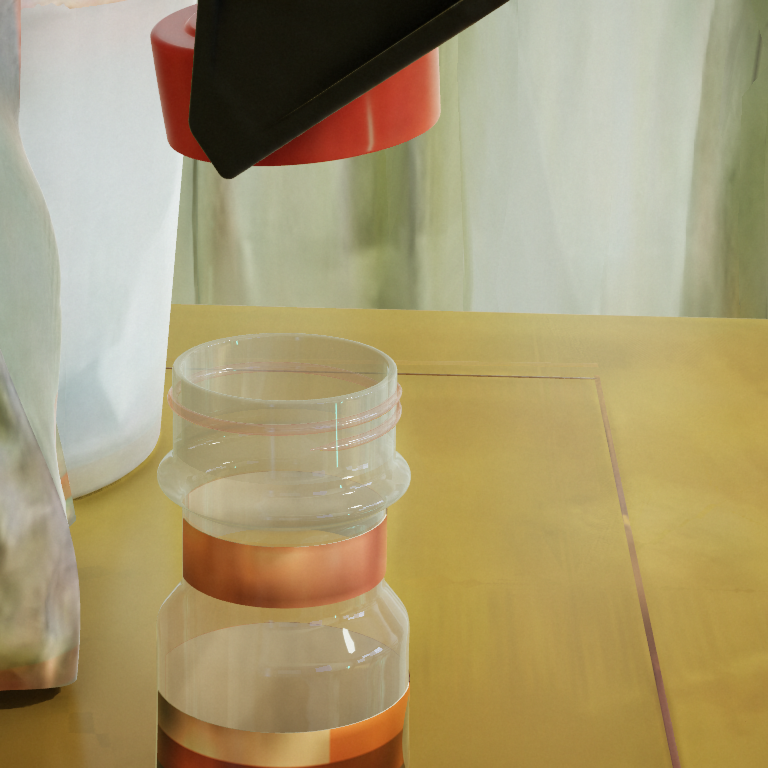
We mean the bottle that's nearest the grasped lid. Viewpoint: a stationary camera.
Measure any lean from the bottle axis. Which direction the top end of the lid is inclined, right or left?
It is inclined to the left.
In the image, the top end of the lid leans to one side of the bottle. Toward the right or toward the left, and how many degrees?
Toward the left, 6°
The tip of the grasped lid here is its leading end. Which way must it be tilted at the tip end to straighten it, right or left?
left
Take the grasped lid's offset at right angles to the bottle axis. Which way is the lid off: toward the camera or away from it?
Toward the camera, 9.1 mm.
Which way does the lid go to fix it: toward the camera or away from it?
Away from the camera, 9.1 mm.
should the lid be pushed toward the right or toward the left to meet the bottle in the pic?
toward the left
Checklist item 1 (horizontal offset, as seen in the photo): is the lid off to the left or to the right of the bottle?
Right
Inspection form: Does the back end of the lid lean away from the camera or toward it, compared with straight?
The back end leans 3° toward the camera.
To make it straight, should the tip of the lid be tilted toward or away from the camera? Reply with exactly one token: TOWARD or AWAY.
TOWARD
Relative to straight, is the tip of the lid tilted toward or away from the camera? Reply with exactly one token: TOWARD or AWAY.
AWAY
